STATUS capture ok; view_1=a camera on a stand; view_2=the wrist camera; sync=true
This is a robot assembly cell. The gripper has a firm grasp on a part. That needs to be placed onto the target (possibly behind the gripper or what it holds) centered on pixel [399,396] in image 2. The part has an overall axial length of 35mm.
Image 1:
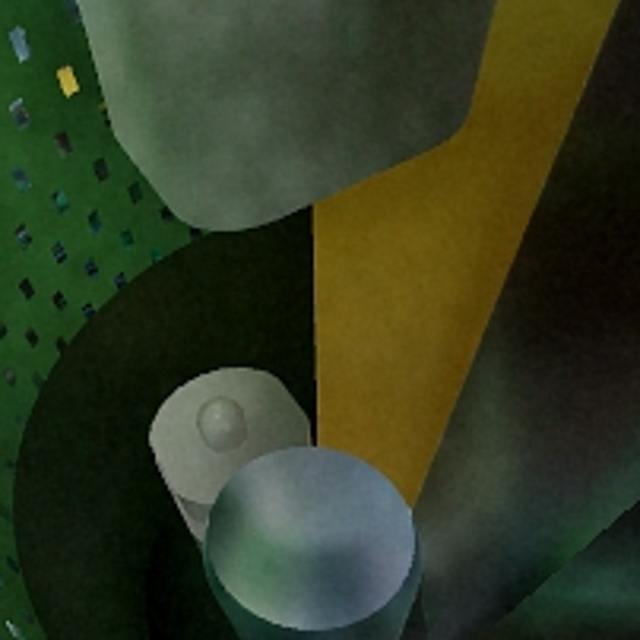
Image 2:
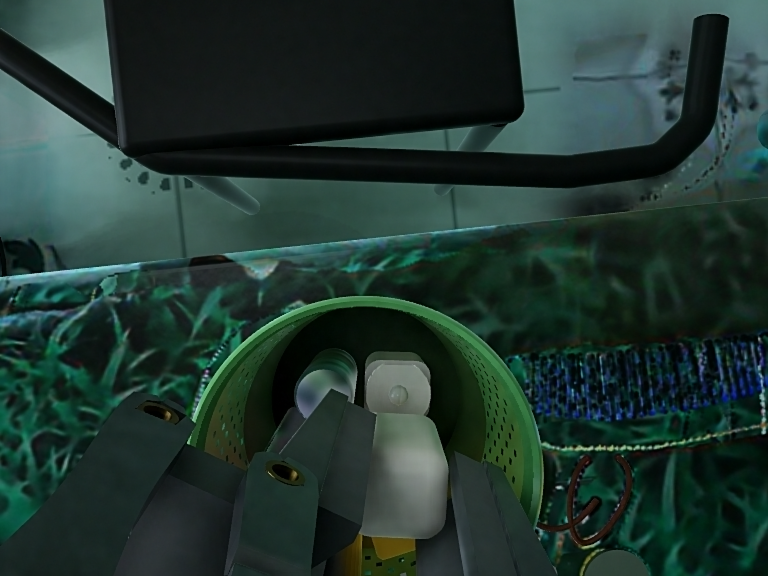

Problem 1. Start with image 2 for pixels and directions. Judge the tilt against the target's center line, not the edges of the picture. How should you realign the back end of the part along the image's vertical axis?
Tilt it up
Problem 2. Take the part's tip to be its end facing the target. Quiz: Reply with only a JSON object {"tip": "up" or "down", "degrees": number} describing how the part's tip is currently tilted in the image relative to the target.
{"tip": "up", "degrees": 1.9}
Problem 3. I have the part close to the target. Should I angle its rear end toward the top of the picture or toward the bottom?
Top
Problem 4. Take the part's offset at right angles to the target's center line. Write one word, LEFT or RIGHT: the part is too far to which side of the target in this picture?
LEFT
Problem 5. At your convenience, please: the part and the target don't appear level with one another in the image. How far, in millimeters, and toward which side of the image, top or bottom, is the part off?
Toward the bottom, 9.1 mm
